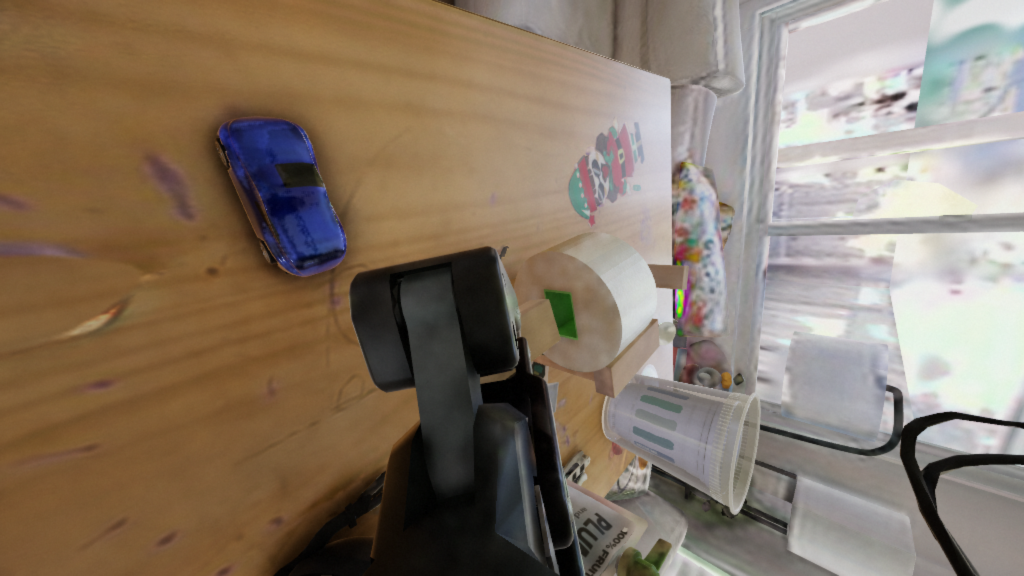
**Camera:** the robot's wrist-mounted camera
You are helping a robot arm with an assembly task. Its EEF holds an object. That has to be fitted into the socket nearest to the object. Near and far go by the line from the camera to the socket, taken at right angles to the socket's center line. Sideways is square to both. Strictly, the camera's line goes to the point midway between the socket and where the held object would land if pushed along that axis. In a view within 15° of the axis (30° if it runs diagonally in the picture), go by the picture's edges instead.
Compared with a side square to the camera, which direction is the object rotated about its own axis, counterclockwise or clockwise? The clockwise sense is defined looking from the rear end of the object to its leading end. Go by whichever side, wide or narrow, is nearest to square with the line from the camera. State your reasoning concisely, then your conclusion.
Across its leading end, its midline runs from (539, 299) to (551, 339)
Square to the camera, that would run from (533, 301) to (558, 337)
So it's rolled about 25° clockwise
=> Clockwise
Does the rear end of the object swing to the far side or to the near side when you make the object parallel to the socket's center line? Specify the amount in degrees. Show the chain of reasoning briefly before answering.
If it were straight, the object would be seen about 48° from end-on
It's seen about 48° from end-on
Its rear end leans 48 - 48 = 0°
=> 0°
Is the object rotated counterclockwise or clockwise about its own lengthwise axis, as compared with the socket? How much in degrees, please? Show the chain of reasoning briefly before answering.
Across its leading end, its midline runs from (539, 299) to (551, 339)
Matched to the socket, that would run from (542, 299) to (549, 338)
So it's rolled about 8° counterclockwise
=> Counterclockwise, 8°
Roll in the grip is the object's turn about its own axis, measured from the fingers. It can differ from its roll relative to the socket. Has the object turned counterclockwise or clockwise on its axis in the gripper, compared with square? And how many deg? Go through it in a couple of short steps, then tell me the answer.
Across its leading end, its midline runs from (539, 299) to (551, 339)
Square in the fingers, that would run from (542, 299) to (549, 338)
So it's rolled about 8° counterclockwise
=> Counterclockwise, 8°
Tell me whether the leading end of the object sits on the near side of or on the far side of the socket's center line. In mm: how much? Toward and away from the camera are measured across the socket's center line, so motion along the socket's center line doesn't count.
Near side, 8.3 mm
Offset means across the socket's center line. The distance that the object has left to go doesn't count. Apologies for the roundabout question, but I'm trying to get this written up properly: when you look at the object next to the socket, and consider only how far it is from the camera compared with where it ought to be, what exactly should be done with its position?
Move it farther from the camera
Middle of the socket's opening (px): (560, 314)
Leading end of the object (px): (545, 319)
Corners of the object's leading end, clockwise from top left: (530, 299), (549, 298), (561, 339), (542, 338)
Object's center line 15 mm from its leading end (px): (528, 330)
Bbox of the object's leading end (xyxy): [530, 298, 561, 339]
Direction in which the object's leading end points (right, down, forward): [0.68, -0.35, 0.64]
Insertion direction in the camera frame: [0.68, -0.35, 0.64]
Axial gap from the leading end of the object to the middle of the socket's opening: 20.2 mm
